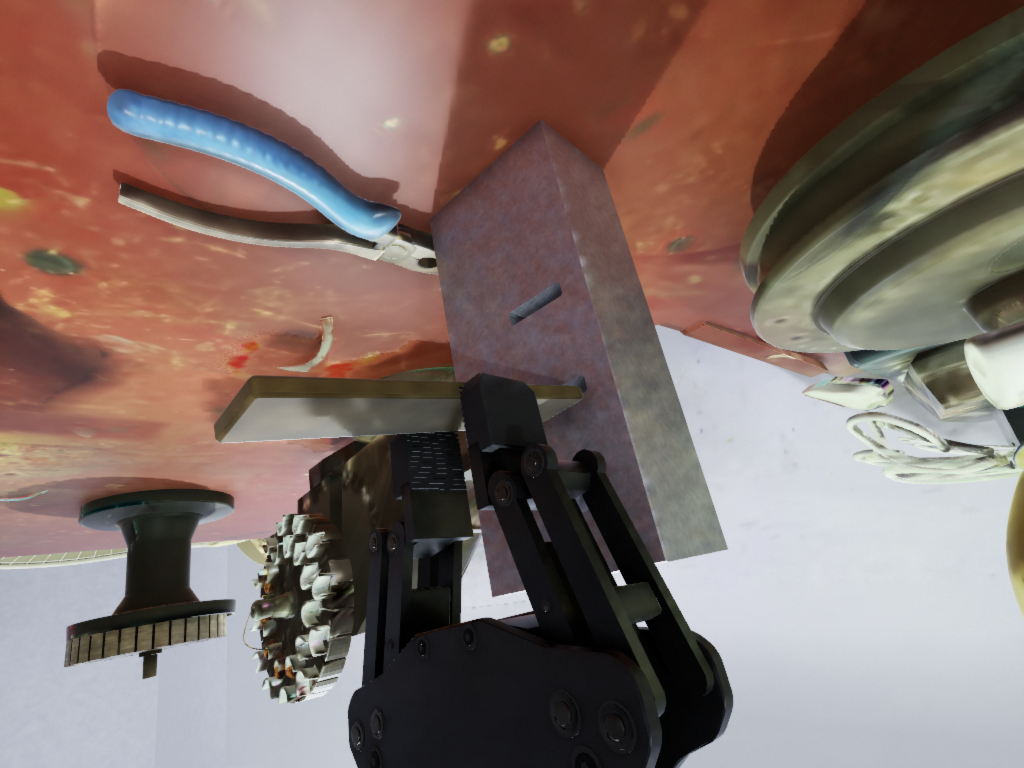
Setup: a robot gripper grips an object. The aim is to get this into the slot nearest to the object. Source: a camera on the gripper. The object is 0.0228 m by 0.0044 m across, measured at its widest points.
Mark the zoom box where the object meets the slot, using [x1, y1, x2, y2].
[350, 110, 760, 520]
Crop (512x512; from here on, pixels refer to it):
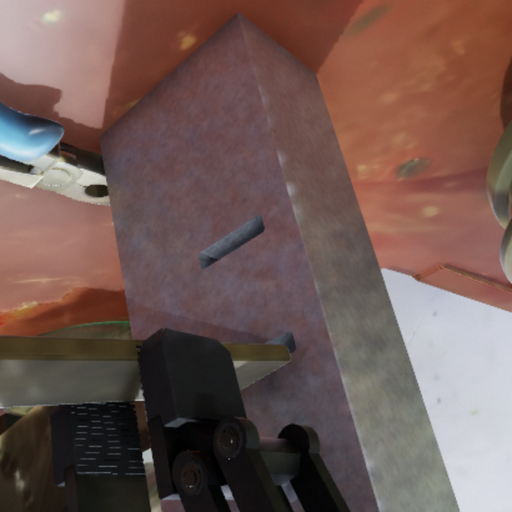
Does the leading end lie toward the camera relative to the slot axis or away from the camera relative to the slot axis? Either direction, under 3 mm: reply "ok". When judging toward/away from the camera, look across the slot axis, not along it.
toward
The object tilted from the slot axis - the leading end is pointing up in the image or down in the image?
up
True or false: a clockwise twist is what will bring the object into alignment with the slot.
True
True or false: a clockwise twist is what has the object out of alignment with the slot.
False
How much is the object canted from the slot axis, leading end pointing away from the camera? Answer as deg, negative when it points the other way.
-1
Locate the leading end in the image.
(259,370)
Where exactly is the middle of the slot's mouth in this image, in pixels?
(257,357)
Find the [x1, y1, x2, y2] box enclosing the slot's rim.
[221, 330, 296, 383]
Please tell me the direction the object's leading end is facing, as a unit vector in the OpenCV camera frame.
[0.70, 0.02, 0.71]
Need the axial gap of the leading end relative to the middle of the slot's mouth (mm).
3.2 mm
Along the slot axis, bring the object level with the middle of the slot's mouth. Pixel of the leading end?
(266,372)
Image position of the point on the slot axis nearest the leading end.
(250,356)
